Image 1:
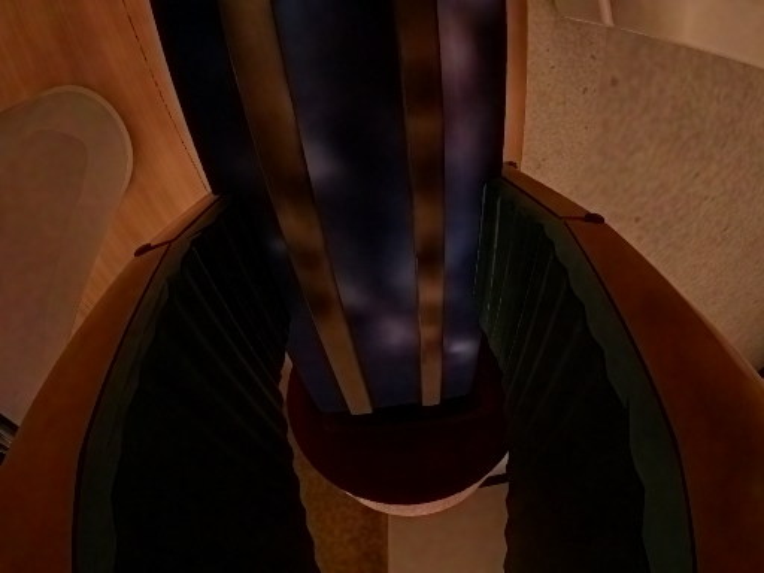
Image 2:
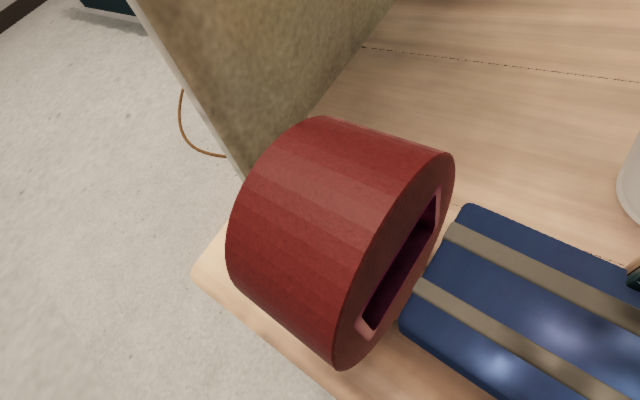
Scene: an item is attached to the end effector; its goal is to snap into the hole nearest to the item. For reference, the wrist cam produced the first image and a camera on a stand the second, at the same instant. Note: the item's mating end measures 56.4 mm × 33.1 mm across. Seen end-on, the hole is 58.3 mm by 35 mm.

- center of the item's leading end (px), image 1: [391, 373]
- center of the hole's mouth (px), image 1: [404, 381]
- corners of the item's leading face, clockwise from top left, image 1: [322, 347], [454, 330], [472, 399], [320, 418]
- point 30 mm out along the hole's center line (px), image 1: [399, 342]
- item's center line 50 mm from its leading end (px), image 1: [376, 278]
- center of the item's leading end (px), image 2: [429, 266]
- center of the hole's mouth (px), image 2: [403, 264]
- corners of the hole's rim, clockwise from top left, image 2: [436, 190], [434, 228], [373, 332], [360, 315]
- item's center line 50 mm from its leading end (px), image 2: [565, 342]
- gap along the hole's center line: 9 mm
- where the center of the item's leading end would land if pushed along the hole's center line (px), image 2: [408, 255]
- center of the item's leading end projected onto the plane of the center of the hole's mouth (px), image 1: [394, 383]
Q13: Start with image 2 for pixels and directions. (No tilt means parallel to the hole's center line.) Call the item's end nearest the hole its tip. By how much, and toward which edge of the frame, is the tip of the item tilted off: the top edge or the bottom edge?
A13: 2° toward the top edge
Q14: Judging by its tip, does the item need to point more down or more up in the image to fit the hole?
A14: down
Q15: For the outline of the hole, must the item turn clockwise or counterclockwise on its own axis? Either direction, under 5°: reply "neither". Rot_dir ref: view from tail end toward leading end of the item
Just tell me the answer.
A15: neither
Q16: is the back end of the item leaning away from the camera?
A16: yes
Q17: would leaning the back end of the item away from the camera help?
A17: no
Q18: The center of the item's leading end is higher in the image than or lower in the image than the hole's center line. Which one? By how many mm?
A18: higher, 4 mm
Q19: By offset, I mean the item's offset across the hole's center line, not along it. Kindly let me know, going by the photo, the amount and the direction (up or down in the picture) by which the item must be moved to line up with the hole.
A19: Down, 4 mm
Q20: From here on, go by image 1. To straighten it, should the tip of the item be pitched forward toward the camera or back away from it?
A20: The tip should be pitched back away from the camera.
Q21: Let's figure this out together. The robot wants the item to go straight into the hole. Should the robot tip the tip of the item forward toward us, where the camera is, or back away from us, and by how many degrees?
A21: Back away from us, 5 degrees.
